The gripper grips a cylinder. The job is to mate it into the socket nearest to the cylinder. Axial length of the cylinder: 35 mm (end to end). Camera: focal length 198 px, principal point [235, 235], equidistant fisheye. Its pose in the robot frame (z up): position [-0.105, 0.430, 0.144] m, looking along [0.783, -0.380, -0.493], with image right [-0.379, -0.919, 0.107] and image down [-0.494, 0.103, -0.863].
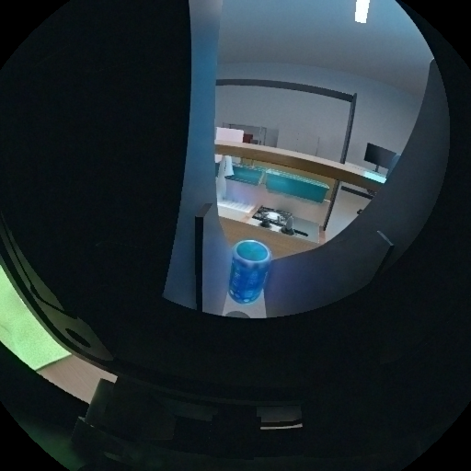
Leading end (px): [243, 291]
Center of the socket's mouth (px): [237, 322]
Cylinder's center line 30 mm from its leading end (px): [251, 257]
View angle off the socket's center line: 36 deg
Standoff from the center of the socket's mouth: 34.4 mm
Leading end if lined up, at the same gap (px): [243, 292]
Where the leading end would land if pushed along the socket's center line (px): [237, 322]
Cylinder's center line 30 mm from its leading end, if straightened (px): [251, 253]
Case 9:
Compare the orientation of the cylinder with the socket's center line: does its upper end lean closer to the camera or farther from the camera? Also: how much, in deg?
Closer, 7 deg
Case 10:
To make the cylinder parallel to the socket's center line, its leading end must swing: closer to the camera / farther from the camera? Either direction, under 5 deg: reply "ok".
Closer
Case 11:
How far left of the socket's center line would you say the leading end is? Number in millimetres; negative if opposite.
-0.2
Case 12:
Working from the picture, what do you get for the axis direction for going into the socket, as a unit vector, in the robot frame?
[0.00, 0.00, -1.00]
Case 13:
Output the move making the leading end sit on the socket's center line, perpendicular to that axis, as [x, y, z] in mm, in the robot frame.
[-0.3, 0.4, 0.0]
